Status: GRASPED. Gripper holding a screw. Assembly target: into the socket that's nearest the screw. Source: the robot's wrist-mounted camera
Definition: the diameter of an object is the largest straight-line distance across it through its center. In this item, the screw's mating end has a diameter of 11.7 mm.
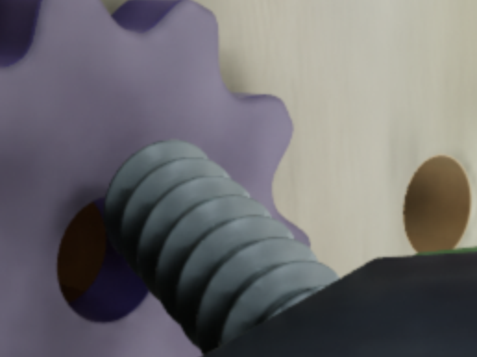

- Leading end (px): (157, 189)
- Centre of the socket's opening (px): (110, 259)
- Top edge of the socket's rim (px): (123, 197)
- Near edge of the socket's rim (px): (59, 250)
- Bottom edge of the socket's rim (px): (97, 322)
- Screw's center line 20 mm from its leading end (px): (254, 292)
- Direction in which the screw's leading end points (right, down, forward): [-0.41, -0.37, 0.84]
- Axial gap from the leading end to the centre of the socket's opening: 8 mm
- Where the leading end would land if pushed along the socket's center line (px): (105, 181)

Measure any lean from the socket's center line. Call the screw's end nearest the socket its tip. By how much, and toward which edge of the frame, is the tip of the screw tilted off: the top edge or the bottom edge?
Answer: 20° toward the top edge

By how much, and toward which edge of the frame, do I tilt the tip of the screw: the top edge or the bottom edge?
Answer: 20° toward the bottom edge

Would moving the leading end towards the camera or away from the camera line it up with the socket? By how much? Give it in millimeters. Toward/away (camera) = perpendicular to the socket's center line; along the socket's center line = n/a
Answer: Away, 2 mm

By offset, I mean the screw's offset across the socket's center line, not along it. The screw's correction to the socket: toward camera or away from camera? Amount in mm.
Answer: Away from camera, 2 mm.

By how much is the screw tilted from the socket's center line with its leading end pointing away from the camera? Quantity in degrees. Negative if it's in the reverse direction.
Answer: 11

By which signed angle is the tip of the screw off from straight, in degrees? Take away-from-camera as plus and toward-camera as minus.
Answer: +11°
